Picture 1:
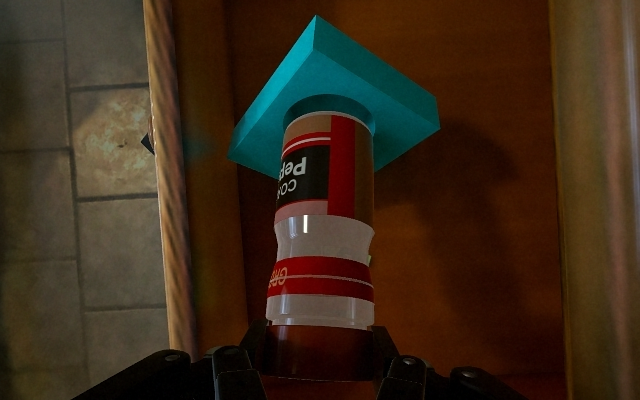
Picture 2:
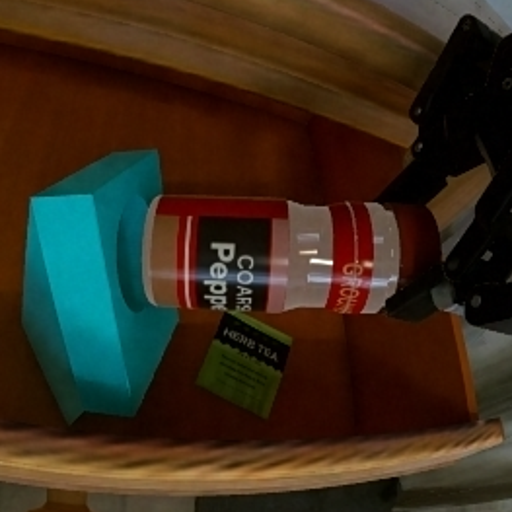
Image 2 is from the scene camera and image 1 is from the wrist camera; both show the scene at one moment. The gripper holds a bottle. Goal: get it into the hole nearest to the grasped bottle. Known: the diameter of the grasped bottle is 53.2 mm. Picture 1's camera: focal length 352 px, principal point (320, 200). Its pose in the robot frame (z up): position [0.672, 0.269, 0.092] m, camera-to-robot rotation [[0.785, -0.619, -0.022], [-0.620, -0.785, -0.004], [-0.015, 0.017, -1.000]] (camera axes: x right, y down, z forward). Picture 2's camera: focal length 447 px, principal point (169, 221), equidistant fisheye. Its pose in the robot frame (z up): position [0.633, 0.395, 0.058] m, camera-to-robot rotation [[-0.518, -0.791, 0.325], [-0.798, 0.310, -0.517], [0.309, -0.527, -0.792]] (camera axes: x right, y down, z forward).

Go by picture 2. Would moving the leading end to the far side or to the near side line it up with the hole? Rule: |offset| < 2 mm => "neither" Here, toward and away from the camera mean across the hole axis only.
Far side

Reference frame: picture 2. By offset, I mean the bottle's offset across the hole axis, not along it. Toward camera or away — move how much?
3 mm away from the camera.

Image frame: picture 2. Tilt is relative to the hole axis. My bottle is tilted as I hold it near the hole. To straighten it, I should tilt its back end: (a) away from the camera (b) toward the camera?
b

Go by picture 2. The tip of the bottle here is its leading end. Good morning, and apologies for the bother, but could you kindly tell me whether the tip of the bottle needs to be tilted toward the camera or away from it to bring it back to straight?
Away

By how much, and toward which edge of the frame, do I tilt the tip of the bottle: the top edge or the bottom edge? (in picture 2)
3° toward the bottom edge

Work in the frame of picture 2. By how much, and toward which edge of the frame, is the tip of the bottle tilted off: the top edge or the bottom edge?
3° toward the top edge
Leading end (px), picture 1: (328, 136)
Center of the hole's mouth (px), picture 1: (328, 129)
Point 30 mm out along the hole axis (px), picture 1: (326, 168)
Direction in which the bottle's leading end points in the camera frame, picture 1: [0.05, -0.91, 0.41]
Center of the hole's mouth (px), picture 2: (138, 254)
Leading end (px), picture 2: (153, 250)
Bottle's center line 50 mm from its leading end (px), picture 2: (258, 254)
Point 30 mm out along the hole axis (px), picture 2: (199, 253)
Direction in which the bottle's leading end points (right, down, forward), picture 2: [-0.98, -0.03, 0.18]
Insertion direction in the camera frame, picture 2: [-0.96, 0.03, 0.27]
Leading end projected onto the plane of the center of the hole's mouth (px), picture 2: (136, 250)
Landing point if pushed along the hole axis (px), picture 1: (329, 125)

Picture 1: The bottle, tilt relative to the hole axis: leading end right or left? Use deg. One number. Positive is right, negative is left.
-1
